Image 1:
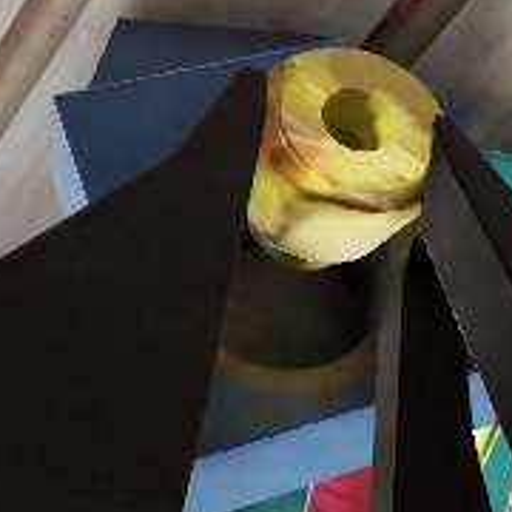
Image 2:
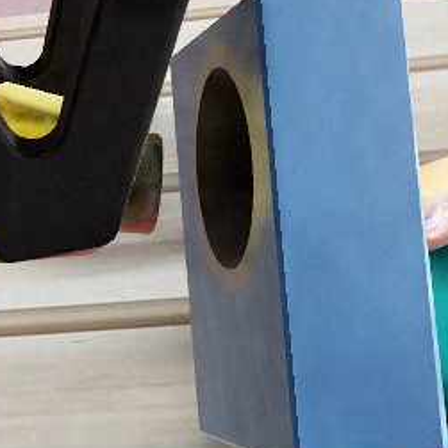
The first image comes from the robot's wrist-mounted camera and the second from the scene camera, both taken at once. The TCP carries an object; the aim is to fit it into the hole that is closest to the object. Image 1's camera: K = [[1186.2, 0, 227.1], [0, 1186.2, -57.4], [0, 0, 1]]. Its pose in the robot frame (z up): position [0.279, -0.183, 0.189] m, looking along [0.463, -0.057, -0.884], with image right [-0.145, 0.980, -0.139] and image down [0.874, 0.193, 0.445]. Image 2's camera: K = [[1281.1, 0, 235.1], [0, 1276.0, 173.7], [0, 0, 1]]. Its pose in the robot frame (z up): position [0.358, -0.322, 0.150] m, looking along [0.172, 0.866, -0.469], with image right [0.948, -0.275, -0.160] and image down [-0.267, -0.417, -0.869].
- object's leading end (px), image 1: [299, 221]
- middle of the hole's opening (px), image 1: [281, 272]
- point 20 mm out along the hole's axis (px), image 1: [305, 175]
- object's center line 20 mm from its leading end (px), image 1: [350, 132]
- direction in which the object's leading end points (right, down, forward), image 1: [-0.25, 0.67, 0.70]
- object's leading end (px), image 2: [157, 184]
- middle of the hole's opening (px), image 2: [222, 169]
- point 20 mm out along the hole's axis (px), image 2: [69, 178]
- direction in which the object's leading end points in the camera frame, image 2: [0.98, 0.06, 0.17]
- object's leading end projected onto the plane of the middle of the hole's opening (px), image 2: [219, 180]
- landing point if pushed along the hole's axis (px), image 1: [290, 260]
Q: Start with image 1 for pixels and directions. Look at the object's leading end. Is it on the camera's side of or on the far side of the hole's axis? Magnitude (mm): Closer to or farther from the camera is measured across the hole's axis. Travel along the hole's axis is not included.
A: far side, 2.1 mm
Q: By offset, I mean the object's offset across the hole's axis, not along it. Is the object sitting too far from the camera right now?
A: Yes
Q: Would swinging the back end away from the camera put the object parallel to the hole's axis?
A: yes
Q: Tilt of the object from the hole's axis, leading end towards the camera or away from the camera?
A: away
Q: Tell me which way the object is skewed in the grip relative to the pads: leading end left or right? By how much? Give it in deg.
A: left, 5 degrees
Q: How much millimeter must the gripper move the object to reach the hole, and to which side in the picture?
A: 0.7 mm to the left
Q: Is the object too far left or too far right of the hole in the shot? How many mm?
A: Right, 0.7 mm
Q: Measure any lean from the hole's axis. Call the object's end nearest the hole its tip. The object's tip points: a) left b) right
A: a
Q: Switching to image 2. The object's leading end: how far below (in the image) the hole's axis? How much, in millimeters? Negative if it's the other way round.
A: 1.5
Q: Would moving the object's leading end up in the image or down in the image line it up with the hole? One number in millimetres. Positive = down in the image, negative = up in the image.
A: -1.5
